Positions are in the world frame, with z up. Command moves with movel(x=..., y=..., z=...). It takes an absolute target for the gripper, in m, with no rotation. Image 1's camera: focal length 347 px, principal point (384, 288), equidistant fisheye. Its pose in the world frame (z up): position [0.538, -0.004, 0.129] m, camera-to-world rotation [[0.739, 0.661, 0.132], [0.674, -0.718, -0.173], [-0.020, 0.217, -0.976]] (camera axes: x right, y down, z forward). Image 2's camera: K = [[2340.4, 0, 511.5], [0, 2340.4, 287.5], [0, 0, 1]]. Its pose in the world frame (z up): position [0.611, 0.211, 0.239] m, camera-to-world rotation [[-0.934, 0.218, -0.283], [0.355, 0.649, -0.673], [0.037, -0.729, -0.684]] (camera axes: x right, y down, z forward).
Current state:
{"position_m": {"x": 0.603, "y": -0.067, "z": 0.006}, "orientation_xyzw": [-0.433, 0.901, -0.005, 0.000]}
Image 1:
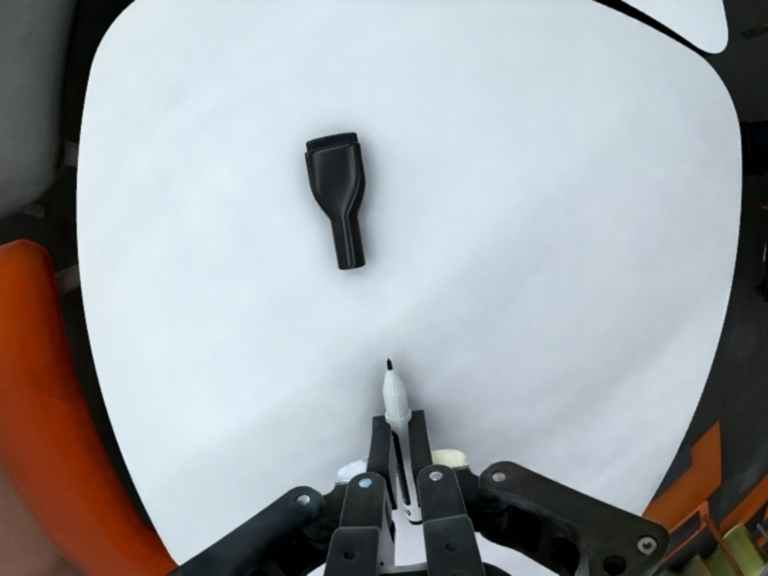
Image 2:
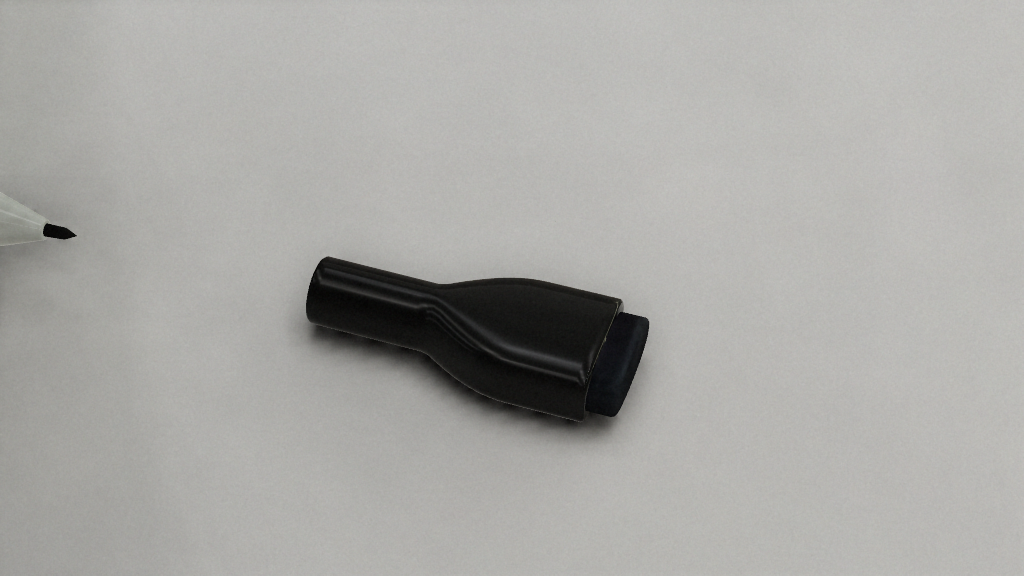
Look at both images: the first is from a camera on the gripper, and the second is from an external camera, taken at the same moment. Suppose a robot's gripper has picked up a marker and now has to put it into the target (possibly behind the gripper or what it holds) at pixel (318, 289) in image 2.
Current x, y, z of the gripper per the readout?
{"x": 0.603, "y": -0.067, "z": 0.006}

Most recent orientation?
[-0.433, 0.901, -0.005, 0.000]

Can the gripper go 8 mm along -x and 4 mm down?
movel(x=0.595, y=-0.067, z=0.002)
